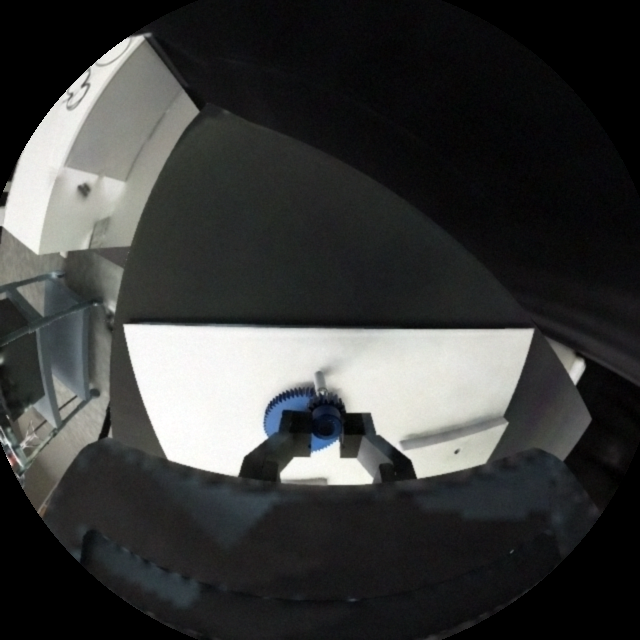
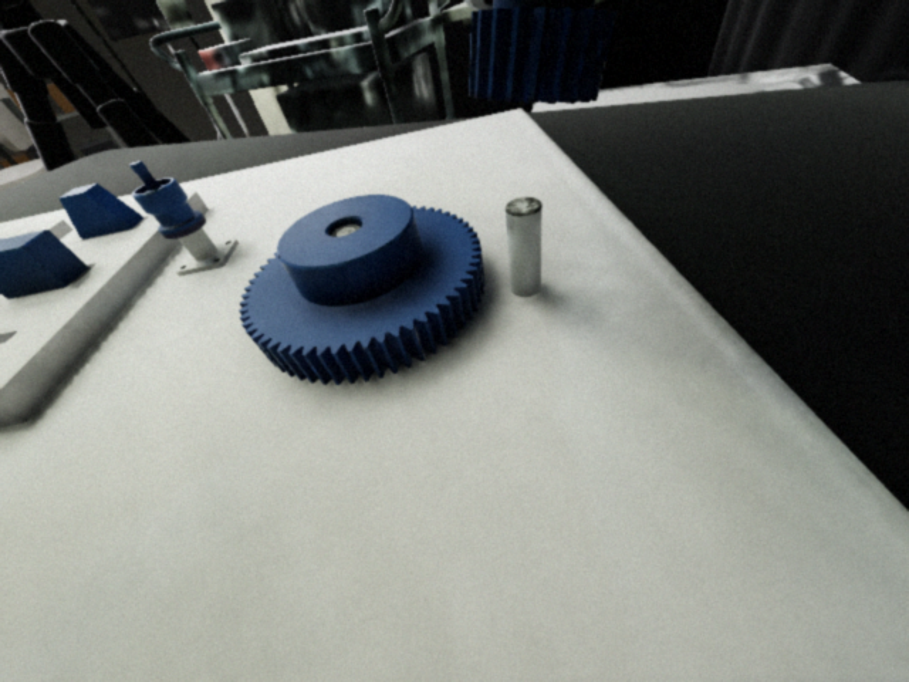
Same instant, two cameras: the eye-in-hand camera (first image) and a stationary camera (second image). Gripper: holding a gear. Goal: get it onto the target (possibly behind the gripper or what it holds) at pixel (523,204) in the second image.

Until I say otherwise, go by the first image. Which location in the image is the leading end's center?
(325, 408)

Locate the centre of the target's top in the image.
(322, 392)

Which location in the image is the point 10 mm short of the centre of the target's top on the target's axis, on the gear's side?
(324, 402)

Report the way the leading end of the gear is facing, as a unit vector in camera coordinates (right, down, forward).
[-0.01, -0.10, 1.00]

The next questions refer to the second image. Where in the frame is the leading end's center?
(531, 96)

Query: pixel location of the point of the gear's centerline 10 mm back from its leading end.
(541, 17)

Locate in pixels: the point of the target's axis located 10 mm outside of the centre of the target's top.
(522, 154)

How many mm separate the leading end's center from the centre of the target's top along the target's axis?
19 mm

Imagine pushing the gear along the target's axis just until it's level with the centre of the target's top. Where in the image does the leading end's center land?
(532, 202)

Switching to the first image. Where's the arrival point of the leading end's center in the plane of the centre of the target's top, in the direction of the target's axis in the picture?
(321, 390)

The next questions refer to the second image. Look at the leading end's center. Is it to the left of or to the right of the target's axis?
right

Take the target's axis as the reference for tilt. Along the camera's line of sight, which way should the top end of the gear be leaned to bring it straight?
Toward the camera

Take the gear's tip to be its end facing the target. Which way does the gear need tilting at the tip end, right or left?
Right

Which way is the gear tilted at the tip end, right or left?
Left
